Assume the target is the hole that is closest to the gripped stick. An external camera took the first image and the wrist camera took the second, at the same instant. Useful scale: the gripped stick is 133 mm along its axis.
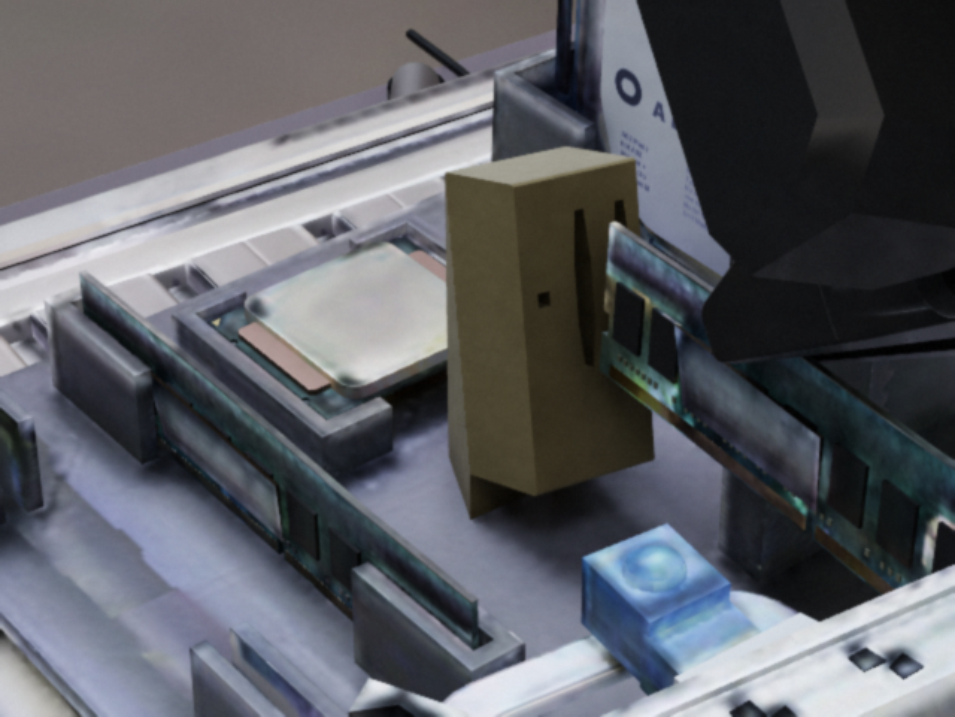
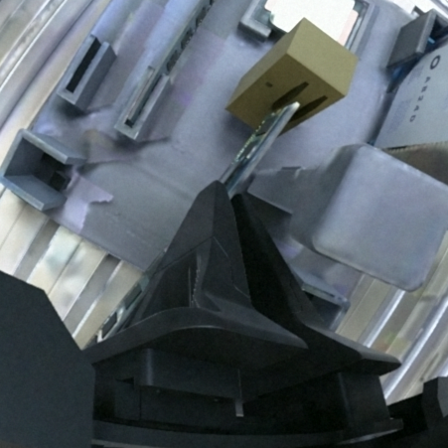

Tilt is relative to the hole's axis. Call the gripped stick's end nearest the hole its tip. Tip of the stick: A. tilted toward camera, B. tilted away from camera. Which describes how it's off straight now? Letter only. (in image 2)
A

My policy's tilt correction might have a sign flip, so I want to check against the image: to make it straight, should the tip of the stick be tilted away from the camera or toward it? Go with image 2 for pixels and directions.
The tip should be tilted away from the camera.

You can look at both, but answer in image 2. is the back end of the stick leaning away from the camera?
yes

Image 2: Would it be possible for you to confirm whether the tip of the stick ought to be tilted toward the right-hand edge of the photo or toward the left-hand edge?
It ought to be tilted toward the left-hand edge.

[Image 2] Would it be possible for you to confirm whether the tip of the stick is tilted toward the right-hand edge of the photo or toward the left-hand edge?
It is tilted toward the right-hand edge.
